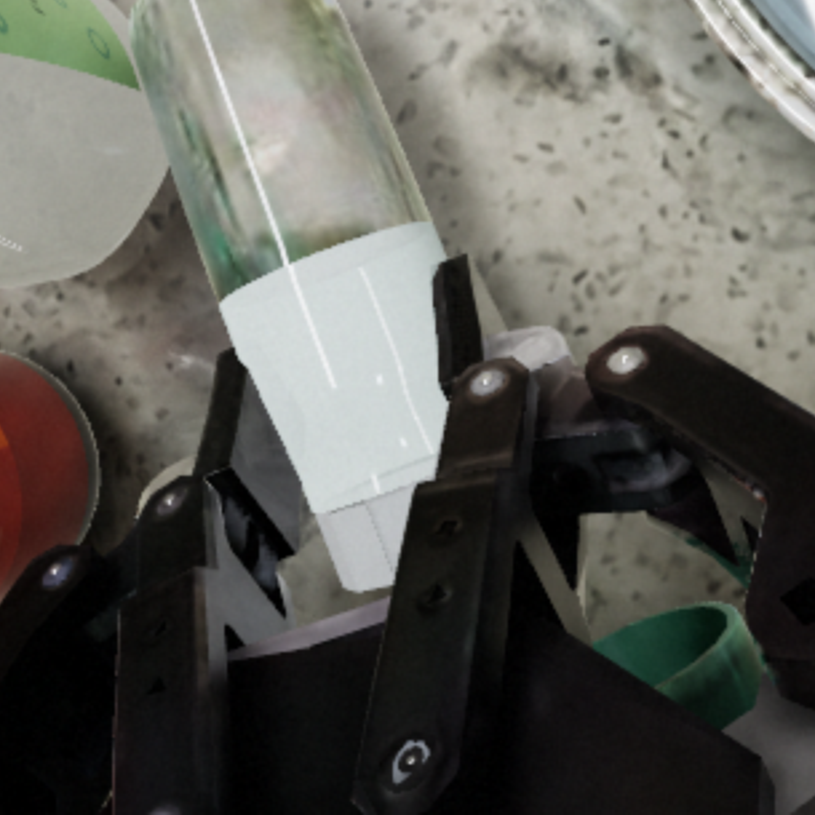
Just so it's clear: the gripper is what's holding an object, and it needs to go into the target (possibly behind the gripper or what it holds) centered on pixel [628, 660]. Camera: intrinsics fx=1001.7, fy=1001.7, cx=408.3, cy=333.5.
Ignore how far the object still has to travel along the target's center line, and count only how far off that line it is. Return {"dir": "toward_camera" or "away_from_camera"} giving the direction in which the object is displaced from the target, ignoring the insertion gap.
{"dir": "away_from_camera"}

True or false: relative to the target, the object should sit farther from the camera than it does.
False

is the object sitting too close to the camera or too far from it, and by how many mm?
too far from the camera, 3.6 mm

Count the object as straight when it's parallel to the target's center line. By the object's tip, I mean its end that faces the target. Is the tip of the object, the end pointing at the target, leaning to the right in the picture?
No

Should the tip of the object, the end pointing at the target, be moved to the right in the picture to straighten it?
Yes

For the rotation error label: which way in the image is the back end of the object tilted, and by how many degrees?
Right, 5.6°

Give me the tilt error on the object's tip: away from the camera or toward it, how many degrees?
Away from the camera, 3.4°

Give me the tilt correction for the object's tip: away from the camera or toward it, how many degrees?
Toward the camera, 3.4°

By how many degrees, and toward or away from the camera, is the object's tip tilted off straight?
3.4 degrees, away from the camera.

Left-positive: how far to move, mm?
-21.2 mm

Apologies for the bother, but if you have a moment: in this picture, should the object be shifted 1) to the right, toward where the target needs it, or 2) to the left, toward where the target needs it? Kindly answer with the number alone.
1

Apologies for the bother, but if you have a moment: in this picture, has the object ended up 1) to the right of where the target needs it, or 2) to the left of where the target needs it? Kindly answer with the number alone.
2
